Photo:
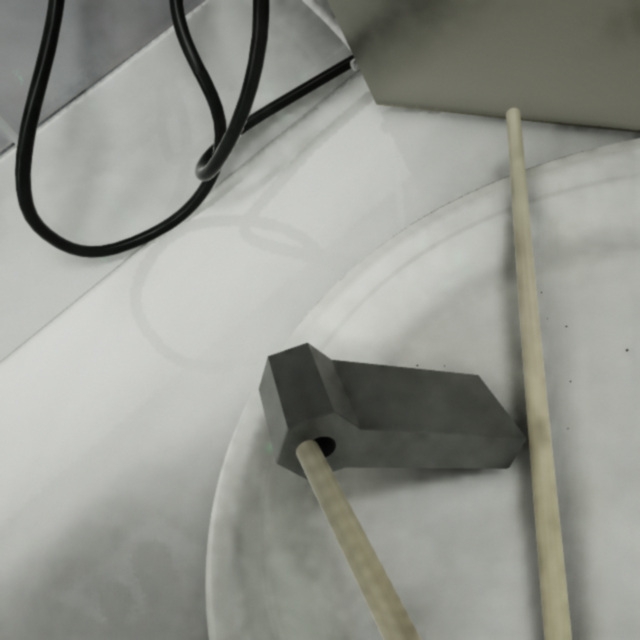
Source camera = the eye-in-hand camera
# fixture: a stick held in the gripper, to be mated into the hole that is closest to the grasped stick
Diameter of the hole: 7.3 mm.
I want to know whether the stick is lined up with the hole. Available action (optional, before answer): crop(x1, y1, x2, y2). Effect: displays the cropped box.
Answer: crop(220, 390, 380, 550)
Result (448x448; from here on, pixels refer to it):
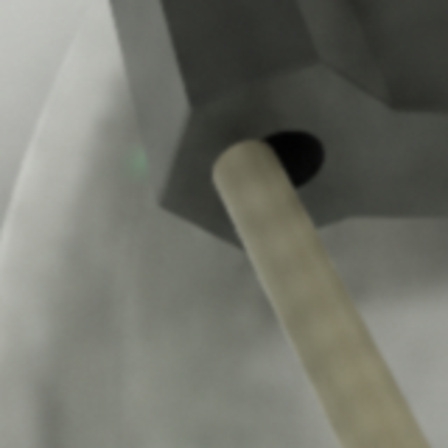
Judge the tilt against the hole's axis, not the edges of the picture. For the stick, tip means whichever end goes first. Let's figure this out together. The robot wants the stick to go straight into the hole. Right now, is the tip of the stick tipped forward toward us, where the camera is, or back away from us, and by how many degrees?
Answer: Back away from us, 2 degrees.
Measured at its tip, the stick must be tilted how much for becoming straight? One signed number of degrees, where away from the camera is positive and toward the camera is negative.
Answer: -2°
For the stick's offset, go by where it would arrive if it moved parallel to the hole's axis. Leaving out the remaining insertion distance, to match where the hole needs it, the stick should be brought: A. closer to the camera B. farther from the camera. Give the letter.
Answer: B
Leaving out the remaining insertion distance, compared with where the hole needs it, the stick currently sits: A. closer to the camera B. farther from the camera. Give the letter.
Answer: A
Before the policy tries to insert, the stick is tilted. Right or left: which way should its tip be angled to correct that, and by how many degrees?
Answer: Right, 7 degrees
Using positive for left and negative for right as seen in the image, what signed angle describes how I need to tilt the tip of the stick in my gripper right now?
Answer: -7°
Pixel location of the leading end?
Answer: (242, 162)
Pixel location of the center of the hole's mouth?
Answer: (283, 162)
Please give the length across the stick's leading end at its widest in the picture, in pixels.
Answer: 67 px
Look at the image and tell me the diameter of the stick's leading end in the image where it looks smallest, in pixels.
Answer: 47 px
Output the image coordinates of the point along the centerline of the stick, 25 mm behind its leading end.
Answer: (357, 394)
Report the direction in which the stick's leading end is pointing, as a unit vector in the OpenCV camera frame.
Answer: [-0.34, -0.46, 0.82]
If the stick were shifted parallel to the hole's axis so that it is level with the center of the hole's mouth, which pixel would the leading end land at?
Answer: (236, 142)
